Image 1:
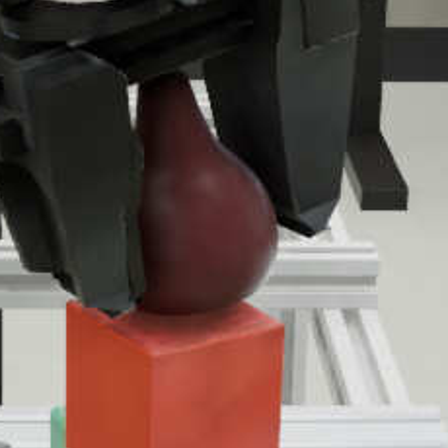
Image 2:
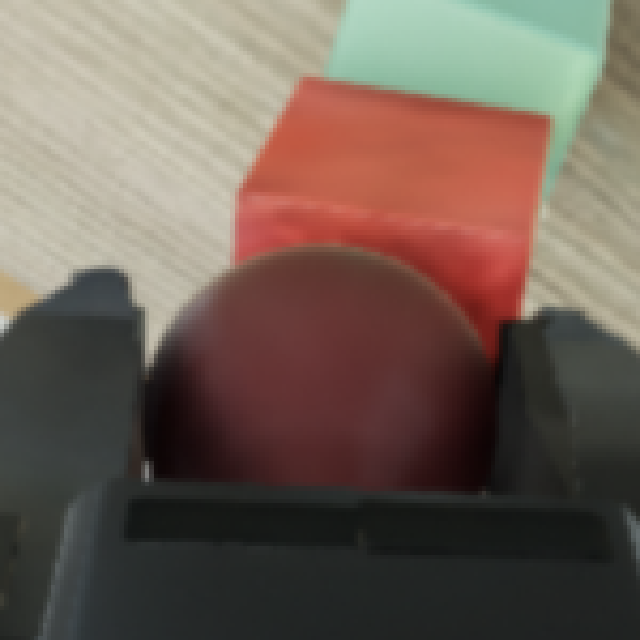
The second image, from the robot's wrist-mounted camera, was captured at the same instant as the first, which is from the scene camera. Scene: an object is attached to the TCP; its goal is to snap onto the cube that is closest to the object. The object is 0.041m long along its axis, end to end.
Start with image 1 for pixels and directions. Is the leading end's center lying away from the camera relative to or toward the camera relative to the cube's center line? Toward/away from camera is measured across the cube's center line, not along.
Away
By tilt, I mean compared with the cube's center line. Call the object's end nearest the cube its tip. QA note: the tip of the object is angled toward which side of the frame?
Right
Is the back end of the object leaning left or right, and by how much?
Left, 8.9°
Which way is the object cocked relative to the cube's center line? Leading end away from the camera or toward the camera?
Away
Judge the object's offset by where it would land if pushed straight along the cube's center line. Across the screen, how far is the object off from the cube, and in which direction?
3.0 mm to the right
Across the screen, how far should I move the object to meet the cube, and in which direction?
3.0 mm to the left
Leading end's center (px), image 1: x=192, y=281
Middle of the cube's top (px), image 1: x=175, y=311
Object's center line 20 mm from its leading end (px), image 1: x=177, y=179
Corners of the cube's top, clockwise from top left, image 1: x=63, y=300, x=201, y=274, x=290, y=323, x=147, y=353
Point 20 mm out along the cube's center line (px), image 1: x=177, y=206
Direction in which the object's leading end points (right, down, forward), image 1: [0.13, 0.88, 0.46]
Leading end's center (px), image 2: x=323, y=366
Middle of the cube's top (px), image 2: x=370, y=343
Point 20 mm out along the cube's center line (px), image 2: x=331, y=462
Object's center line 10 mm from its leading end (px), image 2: x=322, y=428
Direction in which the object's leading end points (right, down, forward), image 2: [-0.07, -0.59, 0.80]
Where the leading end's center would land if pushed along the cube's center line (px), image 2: x=334, y=338
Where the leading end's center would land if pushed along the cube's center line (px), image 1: x=192, y=308
